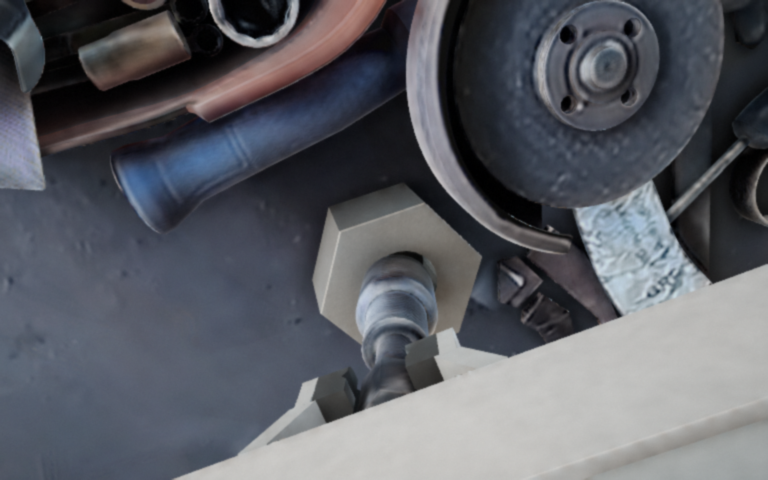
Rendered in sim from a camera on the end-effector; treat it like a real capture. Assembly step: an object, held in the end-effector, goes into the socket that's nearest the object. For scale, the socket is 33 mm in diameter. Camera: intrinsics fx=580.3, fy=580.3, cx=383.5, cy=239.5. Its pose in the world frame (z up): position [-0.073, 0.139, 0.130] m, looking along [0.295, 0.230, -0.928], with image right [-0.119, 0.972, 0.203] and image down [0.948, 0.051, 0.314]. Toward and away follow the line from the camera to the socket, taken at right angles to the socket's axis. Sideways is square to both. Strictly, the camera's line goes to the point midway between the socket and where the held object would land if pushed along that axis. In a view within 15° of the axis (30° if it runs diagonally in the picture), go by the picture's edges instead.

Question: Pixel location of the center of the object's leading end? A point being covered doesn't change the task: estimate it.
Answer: [397, 288]
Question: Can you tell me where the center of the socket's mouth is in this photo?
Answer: [402, 285]
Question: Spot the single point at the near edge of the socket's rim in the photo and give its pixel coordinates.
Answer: [385, 256]
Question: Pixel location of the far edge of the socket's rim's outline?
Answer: [418, 312]
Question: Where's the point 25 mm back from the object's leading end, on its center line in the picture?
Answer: [396, 308]
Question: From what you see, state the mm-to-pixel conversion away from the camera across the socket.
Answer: 1.9
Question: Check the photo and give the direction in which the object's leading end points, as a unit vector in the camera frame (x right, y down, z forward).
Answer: [0.03, -0.24, 0.97]
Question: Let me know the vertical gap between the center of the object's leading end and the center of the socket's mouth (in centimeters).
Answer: 0.38 cm
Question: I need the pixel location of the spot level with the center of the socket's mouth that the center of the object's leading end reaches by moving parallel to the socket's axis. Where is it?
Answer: [395, 285]
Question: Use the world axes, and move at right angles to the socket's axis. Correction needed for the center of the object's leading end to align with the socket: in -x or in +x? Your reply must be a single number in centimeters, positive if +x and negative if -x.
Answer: -0.03
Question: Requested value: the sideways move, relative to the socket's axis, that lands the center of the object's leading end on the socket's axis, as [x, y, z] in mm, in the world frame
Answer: [-0.3, 3.4, 0.0]
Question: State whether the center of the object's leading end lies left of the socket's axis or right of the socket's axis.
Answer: left
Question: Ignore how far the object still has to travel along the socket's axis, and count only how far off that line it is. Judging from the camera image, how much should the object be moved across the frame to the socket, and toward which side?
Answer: 2.9 mm toward the right
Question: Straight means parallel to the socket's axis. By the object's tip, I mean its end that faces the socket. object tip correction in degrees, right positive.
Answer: -9
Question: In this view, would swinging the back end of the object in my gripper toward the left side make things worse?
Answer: Yes
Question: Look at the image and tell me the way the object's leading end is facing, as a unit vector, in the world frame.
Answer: [0.06, 0.24, -0.97]
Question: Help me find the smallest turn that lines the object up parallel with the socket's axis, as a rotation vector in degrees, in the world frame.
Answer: [-14, 3, 0]
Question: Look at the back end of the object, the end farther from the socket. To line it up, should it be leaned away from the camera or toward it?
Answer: Away
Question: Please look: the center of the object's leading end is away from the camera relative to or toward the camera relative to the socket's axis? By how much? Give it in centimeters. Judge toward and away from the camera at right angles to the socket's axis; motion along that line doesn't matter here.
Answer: toward, 0.17 cm
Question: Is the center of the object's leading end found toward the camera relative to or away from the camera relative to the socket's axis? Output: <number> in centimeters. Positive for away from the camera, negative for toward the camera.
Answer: -0.17
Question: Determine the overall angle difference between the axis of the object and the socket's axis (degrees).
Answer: 14 degrees
